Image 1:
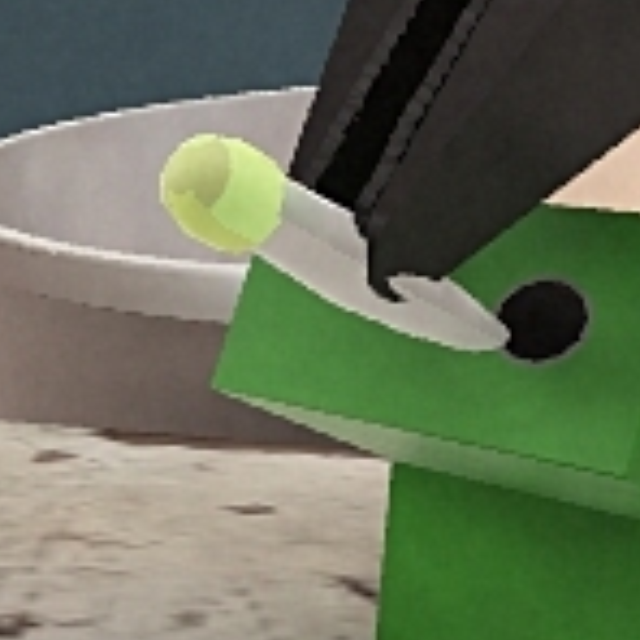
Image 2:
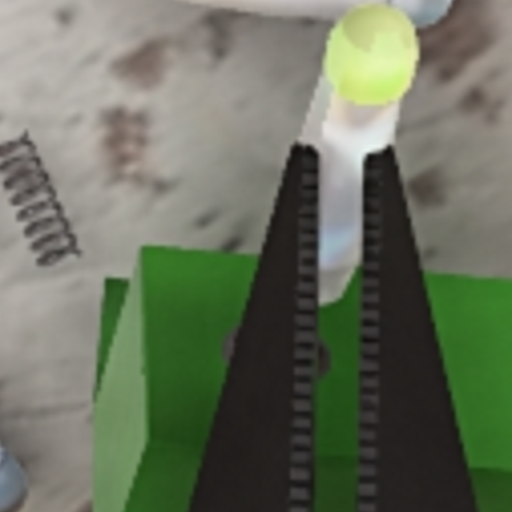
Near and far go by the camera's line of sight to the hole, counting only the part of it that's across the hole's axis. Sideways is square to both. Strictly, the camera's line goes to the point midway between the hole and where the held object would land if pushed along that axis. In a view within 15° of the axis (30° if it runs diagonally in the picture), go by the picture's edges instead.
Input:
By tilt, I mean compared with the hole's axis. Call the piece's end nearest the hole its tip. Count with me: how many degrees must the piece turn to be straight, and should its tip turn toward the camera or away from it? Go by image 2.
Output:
2 degrees, toward the camera.
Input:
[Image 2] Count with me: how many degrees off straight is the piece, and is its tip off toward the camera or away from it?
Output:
2 degrees, away from the camera.
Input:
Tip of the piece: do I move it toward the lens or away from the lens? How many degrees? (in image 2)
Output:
Toward the lens, 2°
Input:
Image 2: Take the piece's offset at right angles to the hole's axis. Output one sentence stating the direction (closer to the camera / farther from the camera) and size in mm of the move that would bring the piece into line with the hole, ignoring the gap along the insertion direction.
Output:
Move it 3 mm closer to the camera.
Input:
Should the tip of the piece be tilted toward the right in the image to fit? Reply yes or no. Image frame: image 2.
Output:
no
